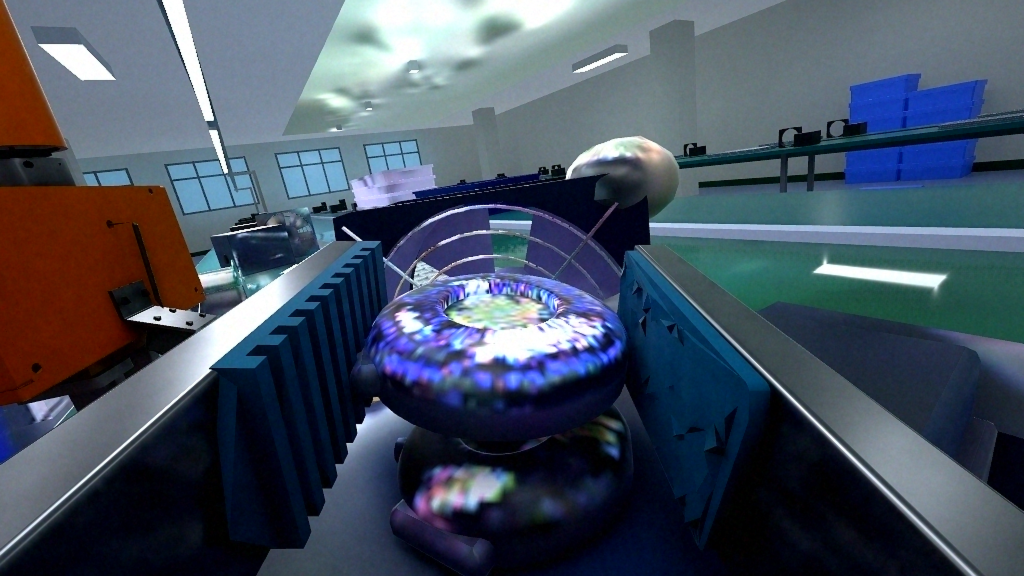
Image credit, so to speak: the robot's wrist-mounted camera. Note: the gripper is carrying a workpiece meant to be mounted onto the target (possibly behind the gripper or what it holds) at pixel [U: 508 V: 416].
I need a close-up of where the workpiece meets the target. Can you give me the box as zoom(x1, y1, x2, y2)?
zoom(330, 130, 740, 540)
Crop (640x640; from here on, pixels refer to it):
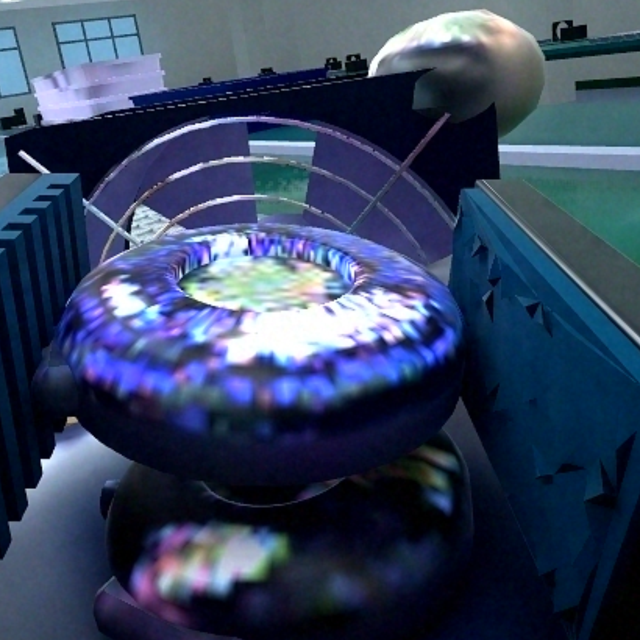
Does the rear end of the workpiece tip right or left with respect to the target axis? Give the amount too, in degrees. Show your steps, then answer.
Lower end at [263, 362]
10 mm back along its center line: [265, 284]
If it were straight, that would be at [249, 283]
The difference has a component of 14.8 px right
At about 8.85 px/mm, that's 14.8 / 8.85 = 1.7 mm
Its rear end leans asin(1.7 / 10) = 10° that way, so its lower end points left
So: 10° right
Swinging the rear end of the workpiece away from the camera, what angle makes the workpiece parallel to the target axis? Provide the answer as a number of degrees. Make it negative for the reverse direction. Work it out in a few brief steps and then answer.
Lower end at [263, 362]
10 mm back along its center line: [265, 284]
If it were straight, that would be at [249, 283]
The difference has a component of 2.8 px closer to the camera
At about 2.85 px/mm, that's 2.8 / 2.85 = 1.0 mm
Its rear end leans asin(1.0 / 10) = 6° that way, so its lower end points farther from the camera
So: +6
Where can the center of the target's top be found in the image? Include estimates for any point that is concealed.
[279, 446]
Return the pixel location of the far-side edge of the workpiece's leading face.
[252, 284]
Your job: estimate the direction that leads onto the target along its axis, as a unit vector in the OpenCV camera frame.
[0.15, 0.95, 0.27]
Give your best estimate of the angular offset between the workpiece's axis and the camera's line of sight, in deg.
59
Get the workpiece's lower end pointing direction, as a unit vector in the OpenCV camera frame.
[-0.03, 0.94, 0.35]
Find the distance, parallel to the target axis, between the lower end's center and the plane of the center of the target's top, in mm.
11.8 mm
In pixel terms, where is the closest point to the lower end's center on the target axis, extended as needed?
[263, 360]
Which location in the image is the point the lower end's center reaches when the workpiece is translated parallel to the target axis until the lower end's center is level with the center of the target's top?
[279, 448]
